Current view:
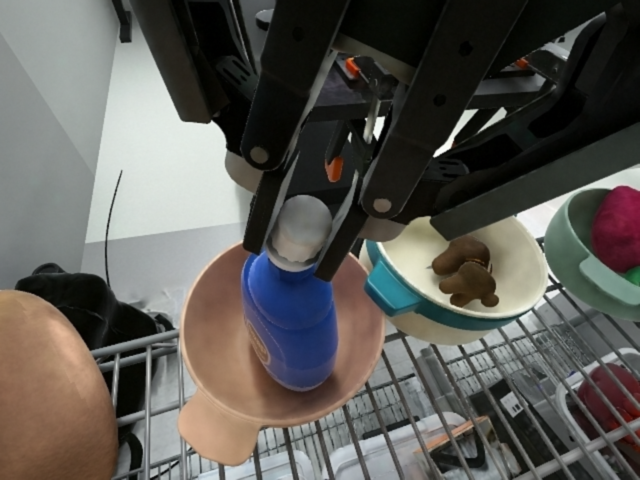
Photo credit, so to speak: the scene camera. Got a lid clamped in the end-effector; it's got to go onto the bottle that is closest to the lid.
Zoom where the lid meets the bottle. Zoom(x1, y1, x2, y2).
zoom(240, 170, 360, 290)
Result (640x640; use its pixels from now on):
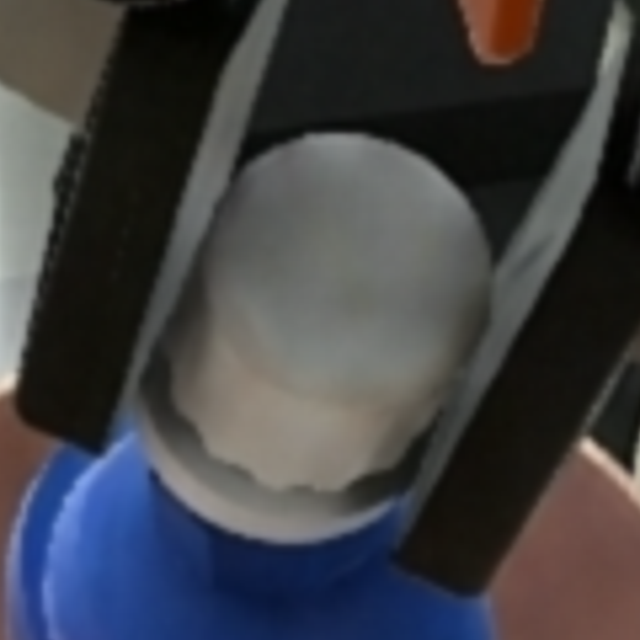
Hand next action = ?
Swing the lid's upper end 10 deg to the left and 18 deg further from the camera, pivoting on its leading end. Shift the lid 1.5 mm to the left and 0.8 mm further from the camera. Then guide it straight on.
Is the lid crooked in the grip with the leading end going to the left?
Yes
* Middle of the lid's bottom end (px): [287, 390]
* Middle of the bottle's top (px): [268, 440]
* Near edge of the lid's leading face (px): [279, 544]
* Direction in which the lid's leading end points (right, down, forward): [-0.26, 0.34, 0.90]
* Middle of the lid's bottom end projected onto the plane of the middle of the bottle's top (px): [287, 448]
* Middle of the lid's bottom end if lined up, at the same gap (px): [268, 383]
